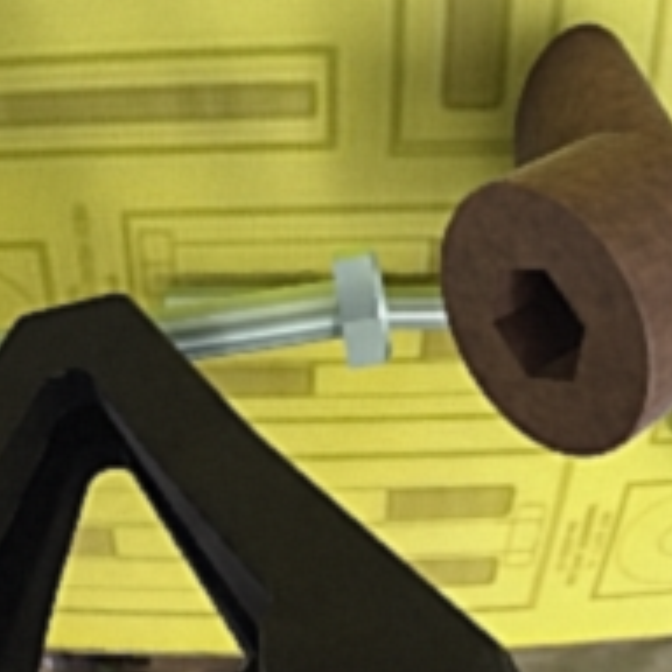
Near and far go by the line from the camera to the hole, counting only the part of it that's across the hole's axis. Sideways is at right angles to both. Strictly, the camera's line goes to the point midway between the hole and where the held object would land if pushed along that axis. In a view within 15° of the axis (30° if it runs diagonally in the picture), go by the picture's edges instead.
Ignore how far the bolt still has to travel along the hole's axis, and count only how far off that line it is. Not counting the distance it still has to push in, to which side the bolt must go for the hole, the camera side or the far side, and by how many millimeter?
To the camera side, 7 mm.
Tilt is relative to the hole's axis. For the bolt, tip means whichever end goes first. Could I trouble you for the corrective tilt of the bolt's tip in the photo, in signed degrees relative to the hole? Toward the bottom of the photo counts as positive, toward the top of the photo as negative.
-18°
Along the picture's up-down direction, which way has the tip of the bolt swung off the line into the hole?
Downward
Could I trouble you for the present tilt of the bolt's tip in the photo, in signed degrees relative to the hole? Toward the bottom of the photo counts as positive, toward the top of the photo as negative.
+18°
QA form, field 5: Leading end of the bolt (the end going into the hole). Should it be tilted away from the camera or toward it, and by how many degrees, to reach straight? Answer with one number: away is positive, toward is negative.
30°
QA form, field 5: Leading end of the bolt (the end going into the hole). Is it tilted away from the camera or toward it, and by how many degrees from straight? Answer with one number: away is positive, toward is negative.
-30°
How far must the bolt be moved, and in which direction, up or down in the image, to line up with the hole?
11 mm down
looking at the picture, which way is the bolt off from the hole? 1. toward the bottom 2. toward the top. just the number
2
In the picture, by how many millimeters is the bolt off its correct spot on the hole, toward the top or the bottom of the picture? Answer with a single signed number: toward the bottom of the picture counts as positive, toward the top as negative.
-11 mm
